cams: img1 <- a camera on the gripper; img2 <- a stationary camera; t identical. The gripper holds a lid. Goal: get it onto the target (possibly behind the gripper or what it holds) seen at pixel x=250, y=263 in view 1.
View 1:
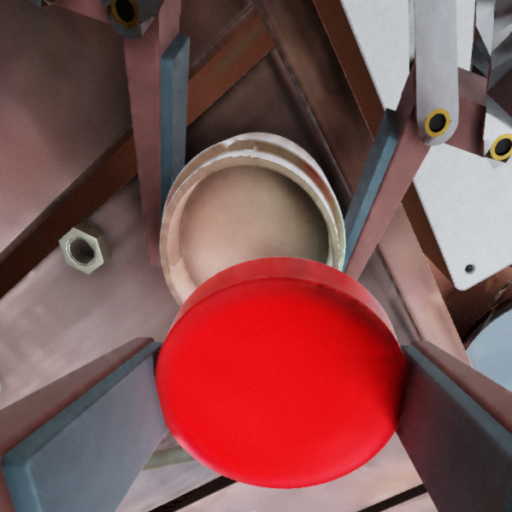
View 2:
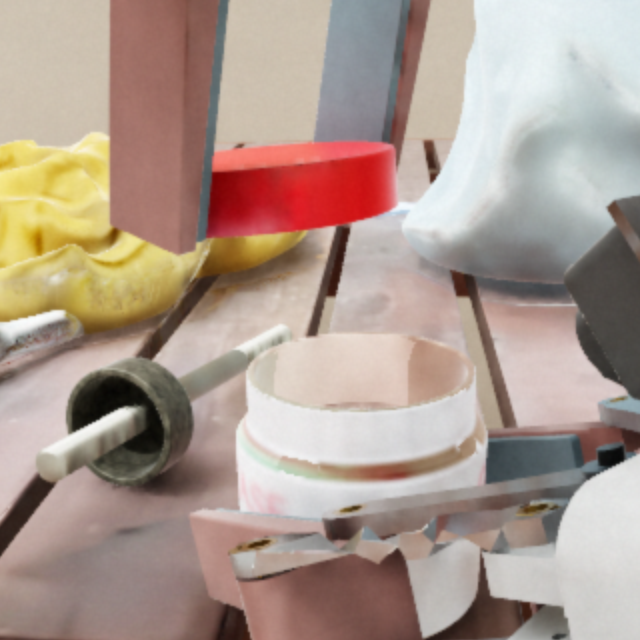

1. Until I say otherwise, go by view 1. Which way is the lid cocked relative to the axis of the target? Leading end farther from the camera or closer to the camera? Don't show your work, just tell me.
Closer

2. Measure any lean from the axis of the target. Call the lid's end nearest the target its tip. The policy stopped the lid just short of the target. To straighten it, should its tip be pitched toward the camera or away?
Its tip should be pitched away from the camera.

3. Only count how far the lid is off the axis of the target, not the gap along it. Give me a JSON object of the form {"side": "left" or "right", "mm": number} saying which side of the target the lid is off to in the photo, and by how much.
{"side": "right", "mm": 12.3}

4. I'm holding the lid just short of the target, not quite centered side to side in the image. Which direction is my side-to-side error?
Rightward.

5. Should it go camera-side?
Yes.

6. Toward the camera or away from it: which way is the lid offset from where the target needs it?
Away
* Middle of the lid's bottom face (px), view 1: (282,374)
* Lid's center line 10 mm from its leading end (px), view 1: (281,398)
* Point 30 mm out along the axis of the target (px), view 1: (240,299)
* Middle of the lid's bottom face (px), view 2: (268,213)
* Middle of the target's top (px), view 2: (360,366)
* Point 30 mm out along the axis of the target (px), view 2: (358,234)
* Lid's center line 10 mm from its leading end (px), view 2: (263,167)
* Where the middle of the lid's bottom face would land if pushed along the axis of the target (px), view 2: (274,364)
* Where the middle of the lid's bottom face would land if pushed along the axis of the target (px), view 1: (284,320)
